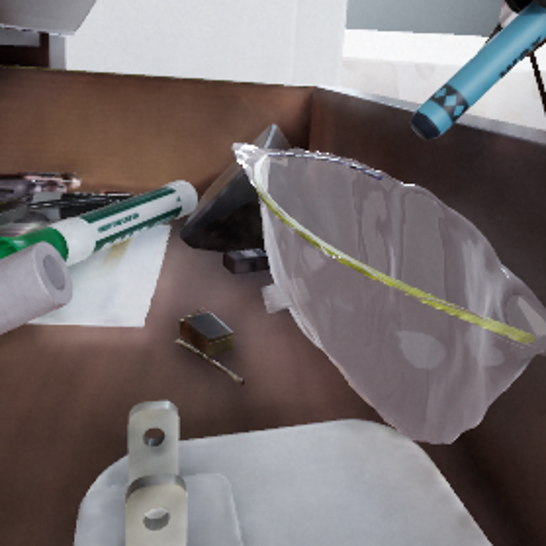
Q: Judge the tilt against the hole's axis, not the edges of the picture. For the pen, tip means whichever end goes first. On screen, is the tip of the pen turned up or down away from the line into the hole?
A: down
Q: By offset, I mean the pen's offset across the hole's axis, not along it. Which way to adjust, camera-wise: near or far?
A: Far.
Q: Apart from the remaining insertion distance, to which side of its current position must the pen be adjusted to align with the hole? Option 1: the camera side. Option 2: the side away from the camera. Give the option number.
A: 2
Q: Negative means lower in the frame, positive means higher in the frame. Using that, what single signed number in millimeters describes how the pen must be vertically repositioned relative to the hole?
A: +4.7 mm
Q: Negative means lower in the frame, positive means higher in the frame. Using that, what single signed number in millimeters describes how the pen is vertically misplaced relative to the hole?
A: -4.7 mm
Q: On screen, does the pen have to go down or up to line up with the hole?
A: Up
